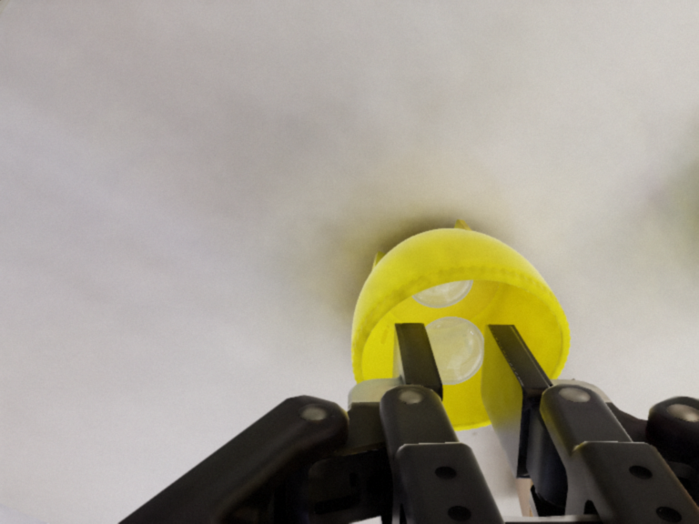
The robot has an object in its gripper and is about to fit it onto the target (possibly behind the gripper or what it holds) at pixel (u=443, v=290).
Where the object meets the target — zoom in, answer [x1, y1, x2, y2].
[380, 220, 550, 390]
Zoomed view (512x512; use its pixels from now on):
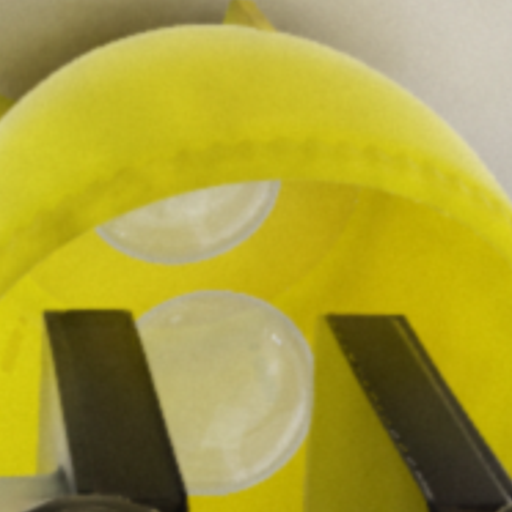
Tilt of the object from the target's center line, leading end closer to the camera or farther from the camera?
Farther
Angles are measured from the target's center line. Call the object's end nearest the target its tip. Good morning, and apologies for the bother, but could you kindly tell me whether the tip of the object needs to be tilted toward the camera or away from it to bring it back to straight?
Toward
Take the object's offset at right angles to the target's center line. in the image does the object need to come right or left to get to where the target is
right
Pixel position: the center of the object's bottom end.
(203, 378)
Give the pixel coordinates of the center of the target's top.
(189, 210)
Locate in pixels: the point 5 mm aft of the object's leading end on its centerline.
(212, 411)
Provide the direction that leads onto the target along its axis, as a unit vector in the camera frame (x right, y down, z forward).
[-0.06, -0.58, 0.81]
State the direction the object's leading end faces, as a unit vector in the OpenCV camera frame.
[-0.02, -0.45, 0.89]
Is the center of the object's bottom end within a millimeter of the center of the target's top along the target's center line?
No
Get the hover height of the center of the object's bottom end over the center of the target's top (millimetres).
22.6 mm
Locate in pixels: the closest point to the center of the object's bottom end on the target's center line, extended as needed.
(234, 368)
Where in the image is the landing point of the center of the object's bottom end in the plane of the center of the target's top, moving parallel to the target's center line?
(161, 219)
